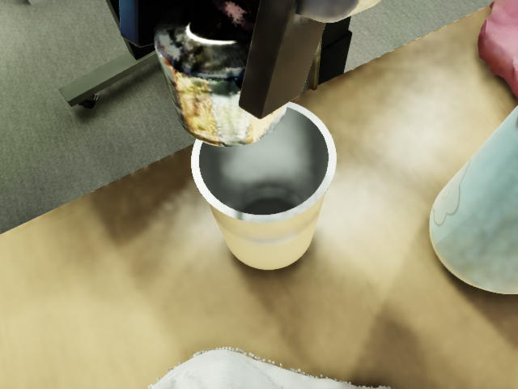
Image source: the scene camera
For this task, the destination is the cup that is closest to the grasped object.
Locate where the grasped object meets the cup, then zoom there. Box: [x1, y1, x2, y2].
[40, 0, 340, 300]
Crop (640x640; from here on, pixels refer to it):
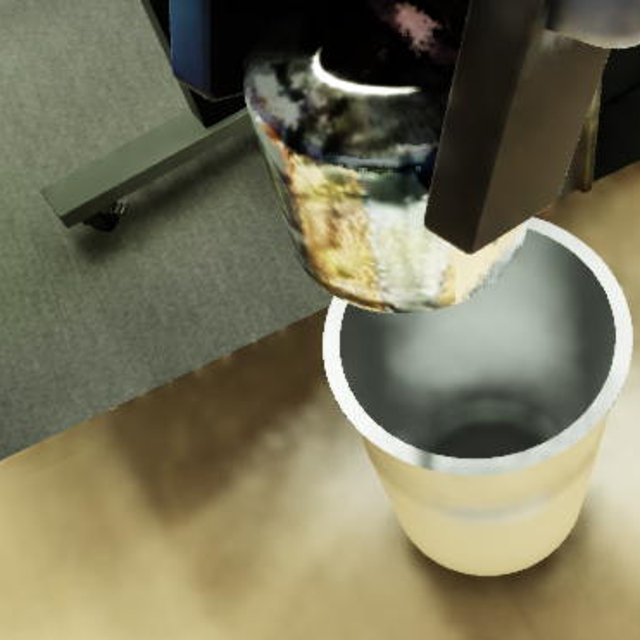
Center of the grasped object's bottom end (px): (408, 217)
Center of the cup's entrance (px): (476, 332)
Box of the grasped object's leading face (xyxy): [289, 132, 527, 315]
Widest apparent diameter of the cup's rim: 276 px
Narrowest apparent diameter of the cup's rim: 236 px
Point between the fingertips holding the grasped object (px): (367, 150)
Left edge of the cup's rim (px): (339, 350)
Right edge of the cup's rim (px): (613, 313)
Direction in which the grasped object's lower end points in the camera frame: [0.01, 0.47, 0.88]
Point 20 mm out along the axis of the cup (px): (471, 267)
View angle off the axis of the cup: 31.9°
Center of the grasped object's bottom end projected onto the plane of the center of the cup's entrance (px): (426, 314)
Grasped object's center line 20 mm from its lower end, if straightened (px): (390, 119)
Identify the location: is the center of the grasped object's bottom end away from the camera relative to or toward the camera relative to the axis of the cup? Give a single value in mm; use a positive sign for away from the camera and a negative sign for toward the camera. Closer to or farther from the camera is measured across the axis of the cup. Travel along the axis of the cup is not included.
5.5
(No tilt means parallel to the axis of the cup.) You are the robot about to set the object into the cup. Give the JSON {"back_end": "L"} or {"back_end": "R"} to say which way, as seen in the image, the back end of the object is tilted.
{"back_end": "R"}
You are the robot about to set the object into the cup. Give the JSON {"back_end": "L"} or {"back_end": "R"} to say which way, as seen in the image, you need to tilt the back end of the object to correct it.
{"back_end": "L"}
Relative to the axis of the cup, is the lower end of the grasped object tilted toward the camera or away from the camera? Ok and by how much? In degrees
Toward, 2.0°
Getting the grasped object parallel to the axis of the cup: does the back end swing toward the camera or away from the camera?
Toward
